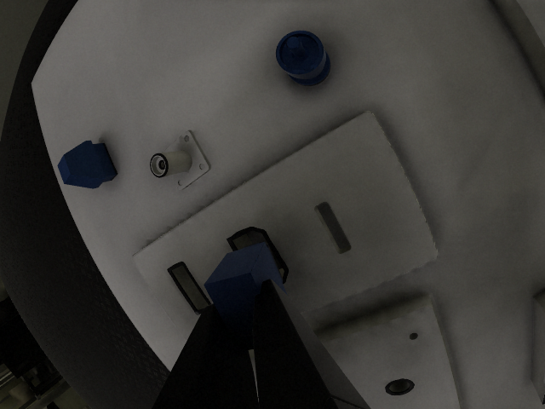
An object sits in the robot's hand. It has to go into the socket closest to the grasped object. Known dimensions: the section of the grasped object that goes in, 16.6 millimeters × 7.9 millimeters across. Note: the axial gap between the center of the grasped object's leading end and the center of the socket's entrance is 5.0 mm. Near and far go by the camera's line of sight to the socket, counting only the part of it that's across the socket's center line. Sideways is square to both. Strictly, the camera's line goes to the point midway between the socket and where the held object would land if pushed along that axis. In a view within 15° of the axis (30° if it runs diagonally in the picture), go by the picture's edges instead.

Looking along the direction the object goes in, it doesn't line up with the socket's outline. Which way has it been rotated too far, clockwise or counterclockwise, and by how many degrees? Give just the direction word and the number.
clockwise 10
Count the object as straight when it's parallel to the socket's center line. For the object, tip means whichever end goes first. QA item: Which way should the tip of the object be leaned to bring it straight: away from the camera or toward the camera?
The tip should be leaned 6° toward the camera.
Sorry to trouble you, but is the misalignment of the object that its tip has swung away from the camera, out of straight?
Yes
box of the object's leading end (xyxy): [243, 241, 282, 289]
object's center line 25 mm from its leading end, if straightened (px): (230, 310)
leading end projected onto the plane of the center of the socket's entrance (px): (269, 259)
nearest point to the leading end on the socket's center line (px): (254, 265)
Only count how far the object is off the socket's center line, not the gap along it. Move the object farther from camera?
Yes
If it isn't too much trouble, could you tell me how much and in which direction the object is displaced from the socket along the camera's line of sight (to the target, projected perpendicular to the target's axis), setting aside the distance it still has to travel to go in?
2.4 mm toward the camera
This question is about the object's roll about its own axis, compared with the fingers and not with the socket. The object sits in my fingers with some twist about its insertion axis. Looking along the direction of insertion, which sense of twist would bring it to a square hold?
Counterclockwise
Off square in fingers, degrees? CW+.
+9°
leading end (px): (264, 266)
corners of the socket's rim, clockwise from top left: (231, 240), (258, 227), (288, 277), (260, 287)
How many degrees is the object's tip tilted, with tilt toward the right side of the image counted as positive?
-7°
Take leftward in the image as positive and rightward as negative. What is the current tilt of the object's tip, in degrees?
7°
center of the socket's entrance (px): (259, 259)
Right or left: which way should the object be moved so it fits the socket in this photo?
left
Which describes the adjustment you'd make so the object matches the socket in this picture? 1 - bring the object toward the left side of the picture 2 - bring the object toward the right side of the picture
1
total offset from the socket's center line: 3.6 mm
